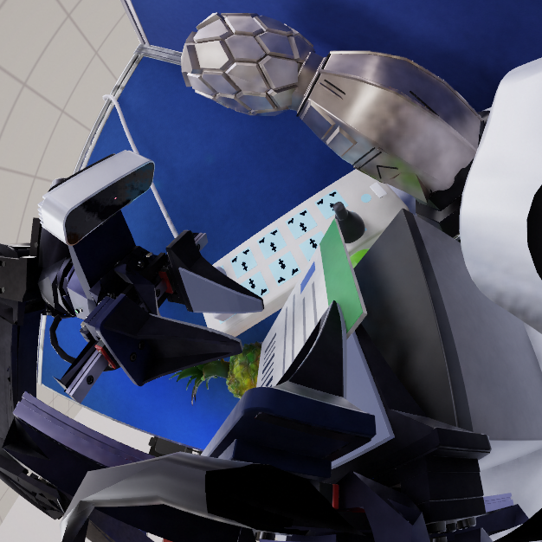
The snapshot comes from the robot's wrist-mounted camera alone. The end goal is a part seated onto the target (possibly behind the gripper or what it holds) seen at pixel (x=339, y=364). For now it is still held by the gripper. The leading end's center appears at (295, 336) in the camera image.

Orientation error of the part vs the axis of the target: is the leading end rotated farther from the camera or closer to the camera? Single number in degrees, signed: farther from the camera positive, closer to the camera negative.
0
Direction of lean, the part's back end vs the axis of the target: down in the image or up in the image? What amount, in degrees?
up, 1 deg
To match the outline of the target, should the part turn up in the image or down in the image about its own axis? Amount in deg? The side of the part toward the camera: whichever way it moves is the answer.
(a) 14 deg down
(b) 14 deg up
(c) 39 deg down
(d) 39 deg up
a
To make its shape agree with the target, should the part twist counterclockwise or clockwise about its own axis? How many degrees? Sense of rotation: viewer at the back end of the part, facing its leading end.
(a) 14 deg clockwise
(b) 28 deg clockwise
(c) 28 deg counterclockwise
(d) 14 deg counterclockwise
a
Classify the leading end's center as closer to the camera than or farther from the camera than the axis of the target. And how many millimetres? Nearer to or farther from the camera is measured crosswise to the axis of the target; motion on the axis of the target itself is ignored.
farther, 9.3 mm
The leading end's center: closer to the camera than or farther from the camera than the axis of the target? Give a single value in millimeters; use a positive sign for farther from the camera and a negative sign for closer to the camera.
+9.3
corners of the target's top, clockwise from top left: (402, 206), (460, 438), (279, 485), (296, 335)
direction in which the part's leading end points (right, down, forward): [0.90, 0.37, 0.24]
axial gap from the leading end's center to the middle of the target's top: 27.9 mm
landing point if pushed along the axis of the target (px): (336, 349)
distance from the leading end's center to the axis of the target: 12.2 mm
